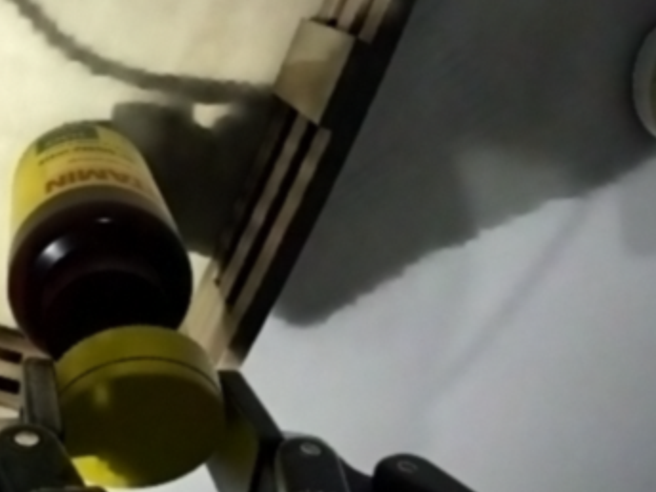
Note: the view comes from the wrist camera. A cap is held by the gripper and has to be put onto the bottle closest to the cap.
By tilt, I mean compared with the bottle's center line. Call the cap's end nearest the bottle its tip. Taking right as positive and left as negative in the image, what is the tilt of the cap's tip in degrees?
3°

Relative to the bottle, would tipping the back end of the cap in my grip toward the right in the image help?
Yes

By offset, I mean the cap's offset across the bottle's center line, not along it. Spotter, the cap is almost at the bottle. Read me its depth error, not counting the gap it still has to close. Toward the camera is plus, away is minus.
-7.8 mm

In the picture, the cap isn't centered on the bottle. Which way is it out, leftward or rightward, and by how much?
Rightward, 2.9 mm

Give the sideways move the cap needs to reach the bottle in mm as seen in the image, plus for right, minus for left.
-2.9 mm

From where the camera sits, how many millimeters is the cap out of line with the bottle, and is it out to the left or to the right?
2.9 mm, to the right

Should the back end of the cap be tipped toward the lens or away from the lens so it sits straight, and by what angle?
Toward the lens, 10°

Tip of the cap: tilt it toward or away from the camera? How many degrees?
Away, 10°

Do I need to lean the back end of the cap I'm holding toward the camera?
Yes.
